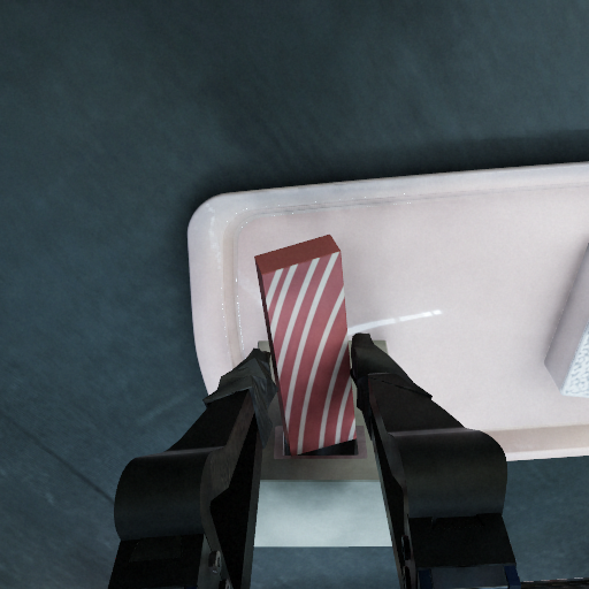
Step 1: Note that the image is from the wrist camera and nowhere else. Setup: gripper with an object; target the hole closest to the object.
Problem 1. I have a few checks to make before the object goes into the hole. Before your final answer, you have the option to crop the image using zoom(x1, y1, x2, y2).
zoom(170, 210, 490, 530)
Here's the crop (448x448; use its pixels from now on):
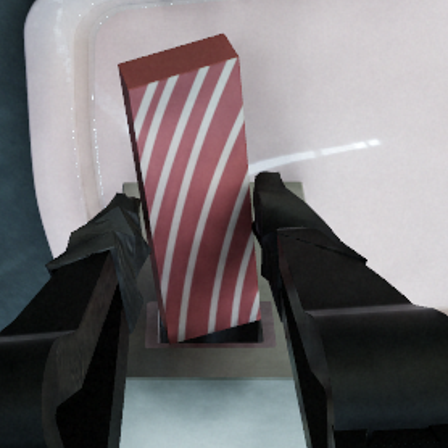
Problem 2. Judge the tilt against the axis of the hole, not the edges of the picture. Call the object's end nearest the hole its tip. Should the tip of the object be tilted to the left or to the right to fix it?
The tip should be tilted to the left.
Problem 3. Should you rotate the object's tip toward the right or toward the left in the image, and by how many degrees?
Toward the left, 5.9°
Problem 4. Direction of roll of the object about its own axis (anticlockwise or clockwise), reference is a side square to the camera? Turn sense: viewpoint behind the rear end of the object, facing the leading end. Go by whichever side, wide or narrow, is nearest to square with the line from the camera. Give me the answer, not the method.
anticlockwise
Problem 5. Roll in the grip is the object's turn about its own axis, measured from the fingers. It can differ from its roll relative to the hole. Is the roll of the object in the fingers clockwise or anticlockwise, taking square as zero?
anticlockwise
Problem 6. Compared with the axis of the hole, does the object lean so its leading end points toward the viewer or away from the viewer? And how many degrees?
2.4° away
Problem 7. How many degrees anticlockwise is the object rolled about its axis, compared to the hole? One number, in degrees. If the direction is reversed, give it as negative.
14.8
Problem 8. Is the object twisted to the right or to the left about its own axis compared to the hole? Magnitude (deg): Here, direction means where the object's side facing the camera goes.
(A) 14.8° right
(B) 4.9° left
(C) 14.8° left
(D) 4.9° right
A
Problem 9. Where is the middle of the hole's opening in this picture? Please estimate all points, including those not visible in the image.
(209, 323)
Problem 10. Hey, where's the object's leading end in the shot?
(209, 317)
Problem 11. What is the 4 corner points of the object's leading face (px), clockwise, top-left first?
(159, 315), (247, 291), (261, 319), (169, 345)
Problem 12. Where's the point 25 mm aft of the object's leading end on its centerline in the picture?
(199, 244)
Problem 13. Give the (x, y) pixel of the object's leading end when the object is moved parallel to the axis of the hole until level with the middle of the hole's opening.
(209, 322)
